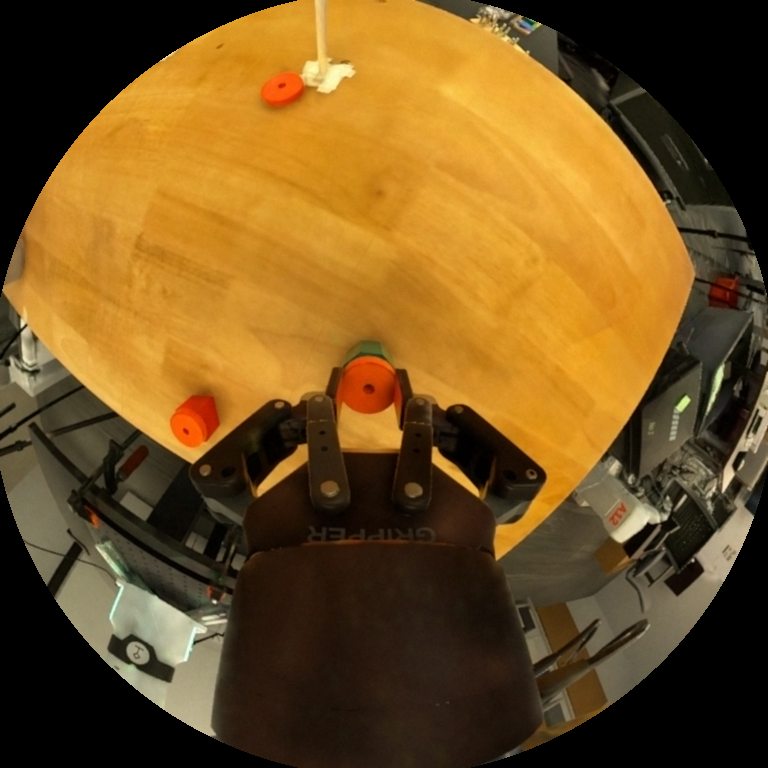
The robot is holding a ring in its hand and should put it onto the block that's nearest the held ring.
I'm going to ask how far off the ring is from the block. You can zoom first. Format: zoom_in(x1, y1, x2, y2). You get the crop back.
zoom_in(320, 320, 420, 420)
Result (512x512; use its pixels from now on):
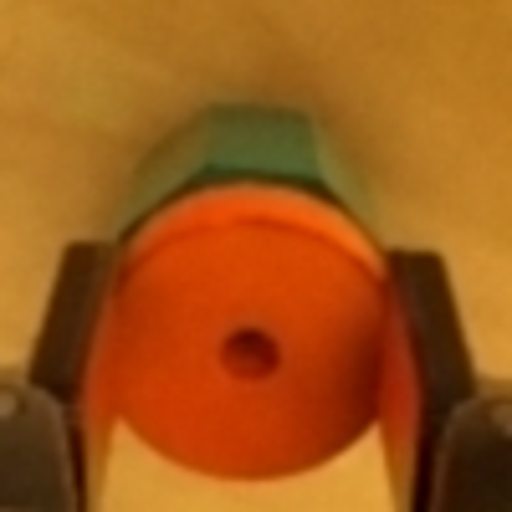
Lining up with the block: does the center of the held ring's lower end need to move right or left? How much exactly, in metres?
0.000 m
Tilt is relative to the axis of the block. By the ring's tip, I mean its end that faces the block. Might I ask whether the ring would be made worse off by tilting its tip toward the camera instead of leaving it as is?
Yes
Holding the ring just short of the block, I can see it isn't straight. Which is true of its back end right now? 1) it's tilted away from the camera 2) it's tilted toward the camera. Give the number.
1
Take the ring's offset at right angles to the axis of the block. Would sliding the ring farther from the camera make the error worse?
No
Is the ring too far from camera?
No
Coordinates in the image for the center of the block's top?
[249, 301]
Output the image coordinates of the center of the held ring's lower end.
[250, 319]
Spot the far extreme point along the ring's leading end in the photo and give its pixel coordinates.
[253, 442]
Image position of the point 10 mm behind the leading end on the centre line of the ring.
[250, 358]
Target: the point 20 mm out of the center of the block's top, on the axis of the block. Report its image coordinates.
[250, 361]
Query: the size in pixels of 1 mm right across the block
7.4
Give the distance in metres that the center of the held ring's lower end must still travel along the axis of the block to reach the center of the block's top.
0.013 m
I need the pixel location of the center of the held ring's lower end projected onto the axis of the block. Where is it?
[250, 338]
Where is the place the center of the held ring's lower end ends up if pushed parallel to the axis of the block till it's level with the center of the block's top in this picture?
[249, 284]
